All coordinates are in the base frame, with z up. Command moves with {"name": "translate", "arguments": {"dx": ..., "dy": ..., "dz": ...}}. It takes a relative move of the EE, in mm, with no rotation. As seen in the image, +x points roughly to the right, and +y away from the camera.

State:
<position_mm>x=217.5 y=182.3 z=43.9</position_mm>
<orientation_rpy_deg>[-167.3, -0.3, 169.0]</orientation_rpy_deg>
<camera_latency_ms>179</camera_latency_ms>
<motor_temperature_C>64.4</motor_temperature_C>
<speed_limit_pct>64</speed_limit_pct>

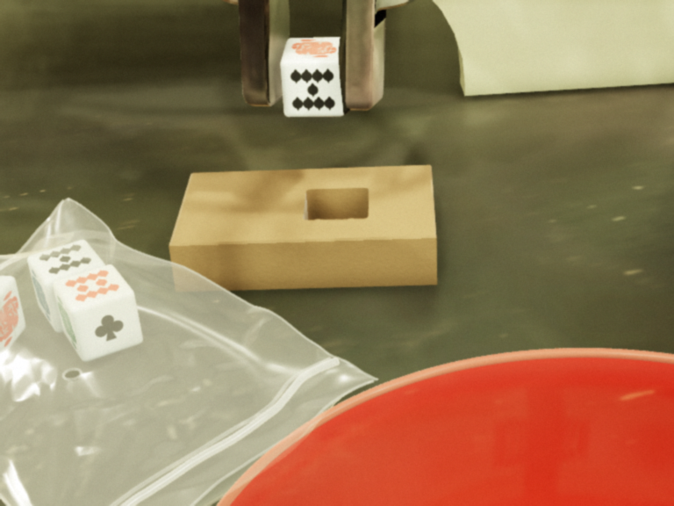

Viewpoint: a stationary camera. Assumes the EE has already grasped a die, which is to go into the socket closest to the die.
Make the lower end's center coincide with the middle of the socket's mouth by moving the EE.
{"name": "translate", "arguments": {"dx": 3.7, "dy": -4.8, "dz": -26.8}}
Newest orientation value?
[-167.3, -0.3, 169.0]
